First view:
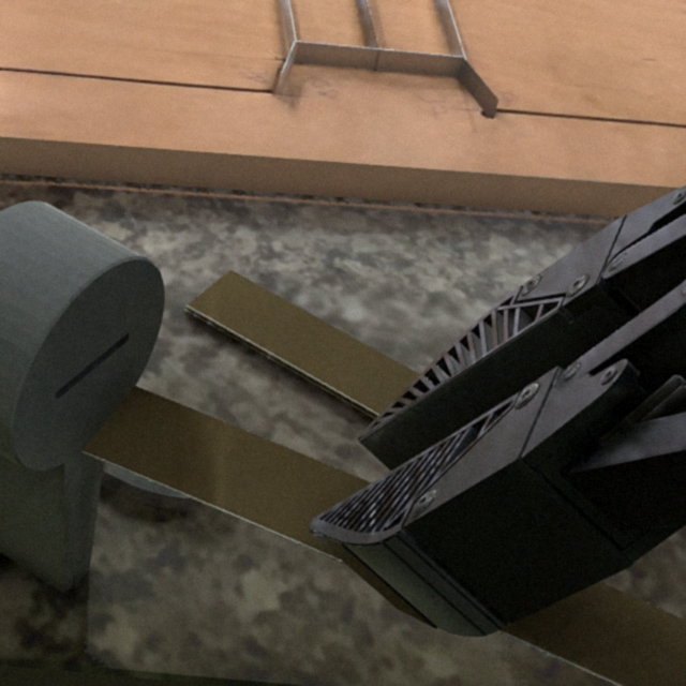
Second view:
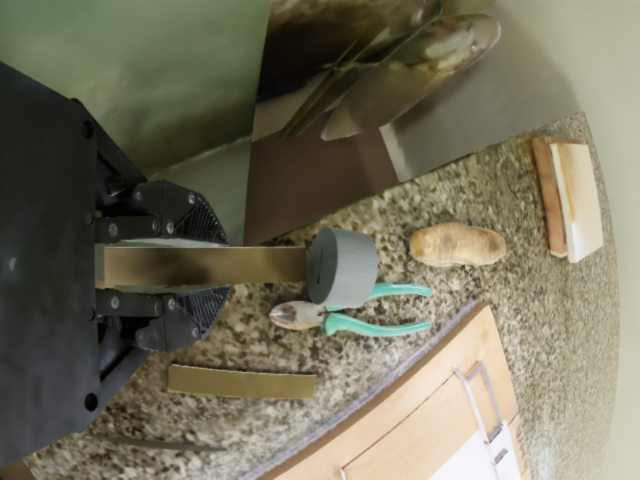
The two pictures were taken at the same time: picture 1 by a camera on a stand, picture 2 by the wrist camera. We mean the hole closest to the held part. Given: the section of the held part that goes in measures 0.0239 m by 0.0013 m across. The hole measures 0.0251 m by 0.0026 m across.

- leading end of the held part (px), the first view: [109, 418]
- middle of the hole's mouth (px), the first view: [92, 365]
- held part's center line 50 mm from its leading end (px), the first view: [314, 507]
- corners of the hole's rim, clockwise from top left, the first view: [55, 392], [129, 332], [128, 340], [55, 401]
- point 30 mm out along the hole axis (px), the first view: [205, 431]
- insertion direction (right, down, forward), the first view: [-0.84, -0.46, 0.29]
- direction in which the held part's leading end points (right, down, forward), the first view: [-0.91, -0.37, 0.18]
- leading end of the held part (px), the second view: [306, 263]
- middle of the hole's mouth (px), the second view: [320, 265]
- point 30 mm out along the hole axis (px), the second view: [276, 259]
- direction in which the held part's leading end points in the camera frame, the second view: [0.93, 0.00, 0.37]
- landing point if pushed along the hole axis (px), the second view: [313, 264]
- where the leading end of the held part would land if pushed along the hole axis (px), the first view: [89, 406]

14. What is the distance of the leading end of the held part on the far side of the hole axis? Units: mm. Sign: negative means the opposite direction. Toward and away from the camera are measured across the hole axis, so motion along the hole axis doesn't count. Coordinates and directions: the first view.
+9.8

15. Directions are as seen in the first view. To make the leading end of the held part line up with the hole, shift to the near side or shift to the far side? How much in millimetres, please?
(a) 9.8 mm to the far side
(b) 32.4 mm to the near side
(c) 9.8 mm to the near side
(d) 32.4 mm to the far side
c

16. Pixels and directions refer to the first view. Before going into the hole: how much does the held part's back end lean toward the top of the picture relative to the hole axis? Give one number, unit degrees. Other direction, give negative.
+7

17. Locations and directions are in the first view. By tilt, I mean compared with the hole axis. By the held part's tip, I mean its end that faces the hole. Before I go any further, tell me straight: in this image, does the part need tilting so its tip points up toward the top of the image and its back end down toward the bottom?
Yes

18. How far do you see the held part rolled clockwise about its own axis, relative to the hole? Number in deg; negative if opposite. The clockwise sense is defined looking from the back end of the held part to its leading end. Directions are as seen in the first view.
0

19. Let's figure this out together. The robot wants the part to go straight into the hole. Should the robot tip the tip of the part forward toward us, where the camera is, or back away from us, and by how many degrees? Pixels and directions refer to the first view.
Back away from us, 6 degrees.
